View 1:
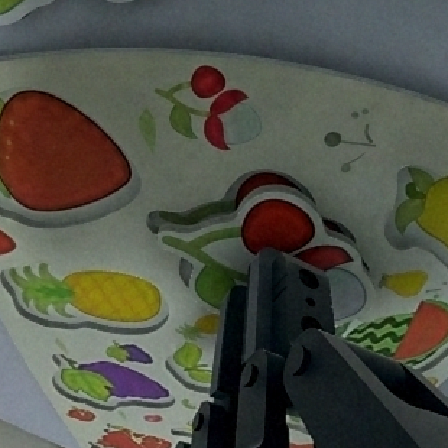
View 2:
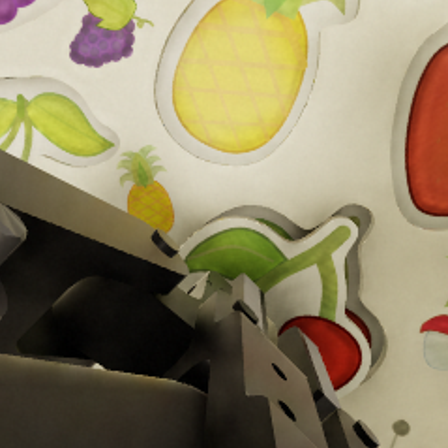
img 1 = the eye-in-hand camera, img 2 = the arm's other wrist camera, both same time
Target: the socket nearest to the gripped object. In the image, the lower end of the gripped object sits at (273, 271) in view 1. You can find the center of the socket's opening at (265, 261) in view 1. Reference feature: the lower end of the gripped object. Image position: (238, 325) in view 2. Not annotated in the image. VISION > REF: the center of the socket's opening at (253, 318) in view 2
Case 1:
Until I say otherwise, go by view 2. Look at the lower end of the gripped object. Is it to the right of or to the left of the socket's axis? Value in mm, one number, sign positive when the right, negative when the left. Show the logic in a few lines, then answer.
Leading end at (238, 325), socket at (253, 318)
Gap along the axis ≈ 1.2 mm
Pushed straight in, it lands at (238, 323)
Its miss has a component of 14.9 px to the left
Scale that way ≈ 3.82 px/mm
Offset = 14.9 / 3.82 = 3.9 mm
Answer: -3.9

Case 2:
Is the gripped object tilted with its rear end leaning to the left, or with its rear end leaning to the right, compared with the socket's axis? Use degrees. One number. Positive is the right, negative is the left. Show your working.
Leading end at (238, 325)
10 mm back along its center line: (237, 339)
If it were straight, that would be at (238, 339)
The difference has a component of 0.7 px to the left
At about 4.11 px/mm, that's 0.7 / 4.11 = 0.2 mm
Its rear end leans asin(0.2 / 10) = 1° that way, so its leading end points to the right
Answer: -1

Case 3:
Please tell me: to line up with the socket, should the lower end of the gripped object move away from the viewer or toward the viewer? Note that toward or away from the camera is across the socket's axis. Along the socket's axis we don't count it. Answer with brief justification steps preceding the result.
View 2: leading end at (238, 325), socket at (253, 318)
View 1: leading end at (273, 271), socket at (265, 261)
Let g be the gap along the axis, d the offset away from view 2's camera, and s the offset to the right in view 2
s ≈ -3.9 mm
In view 2 it looks 1.6 mm out along the axis: 0.32 g + 0.95 d + 0.04 s = 1.6
In view 1 it looks 3.3 mm out along the axis: 0.69 g - 0.2 d - 0.7 s = 3.3
Solving: g = 1.2 mm, d = 1.4 mm
Answer: toward
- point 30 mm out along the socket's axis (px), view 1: (265, 336)
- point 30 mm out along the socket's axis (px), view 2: (255, 366)
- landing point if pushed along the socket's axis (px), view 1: (273, 268)
